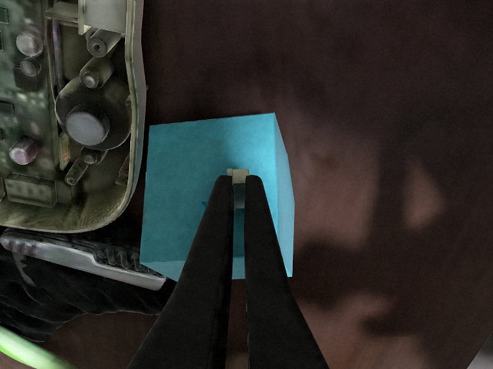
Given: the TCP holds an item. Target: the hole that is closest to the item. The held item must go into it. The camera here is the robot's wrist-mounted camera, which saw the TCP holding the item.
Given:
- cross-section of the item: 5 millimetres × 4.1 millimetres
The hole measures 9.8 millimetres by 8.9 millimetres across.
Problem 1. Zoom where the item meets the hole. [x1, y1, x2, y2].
[170, 110, 330, 270]
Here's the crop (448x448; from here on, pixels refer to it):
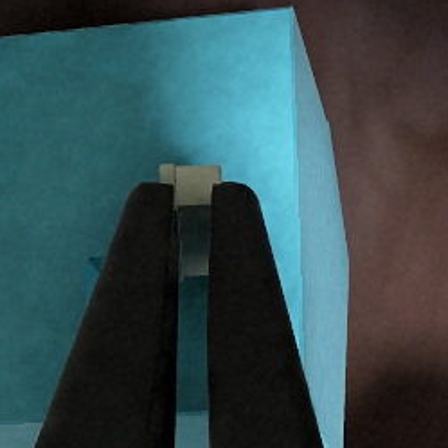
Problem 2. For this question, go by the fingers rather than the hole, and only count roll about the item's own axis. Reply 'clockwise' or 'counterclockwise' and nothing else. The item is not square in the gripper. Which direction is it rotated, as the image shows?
counterclockwise
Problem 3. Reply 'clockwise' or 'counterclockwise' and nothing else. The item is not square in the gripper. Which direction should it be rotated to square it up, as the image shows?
clockwise
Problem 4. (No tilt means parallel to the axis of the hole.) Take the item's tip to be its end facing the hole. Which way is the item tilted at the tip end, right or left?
Left
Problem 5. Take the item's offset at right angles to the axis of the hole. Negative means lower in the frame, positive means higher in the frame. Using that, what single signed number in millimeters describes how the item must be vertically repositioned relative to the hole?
+1.3 mm
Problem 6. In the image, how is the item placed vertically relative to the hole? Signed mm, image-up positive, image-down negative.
-1.3 mm
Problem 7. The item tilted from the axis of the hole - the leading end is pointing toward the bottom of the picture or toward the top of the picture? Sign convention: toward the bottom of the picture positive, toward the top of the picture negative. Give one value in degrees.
1
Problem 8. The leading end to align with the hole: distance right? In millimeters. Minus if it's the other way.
-9.6
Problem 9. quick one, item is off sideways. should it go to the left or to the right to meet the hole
to the left
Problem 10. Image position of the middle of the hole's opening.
(131, 295)
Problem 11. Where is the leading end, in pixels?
(195, 260)
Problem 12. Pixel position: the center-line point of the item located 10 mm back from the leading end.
(193, 221)
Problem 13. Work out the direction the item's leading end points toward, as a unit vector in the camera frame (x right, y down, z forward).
[0.00, 0.37, 0.93]
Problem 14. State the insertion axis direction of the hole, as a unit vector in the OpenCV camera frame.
[0.20, 0.35, 0.92]
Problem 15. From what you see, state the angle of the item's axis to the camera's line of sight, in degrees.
20°
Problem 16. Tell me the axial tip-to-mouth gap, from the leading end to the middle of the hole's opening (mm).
13.5 mm
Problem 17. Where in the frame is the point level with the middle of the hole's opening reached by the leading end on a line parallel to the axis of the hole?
(223, 302)
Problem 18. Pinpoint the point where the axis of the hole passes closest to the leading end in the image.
(95, 253)
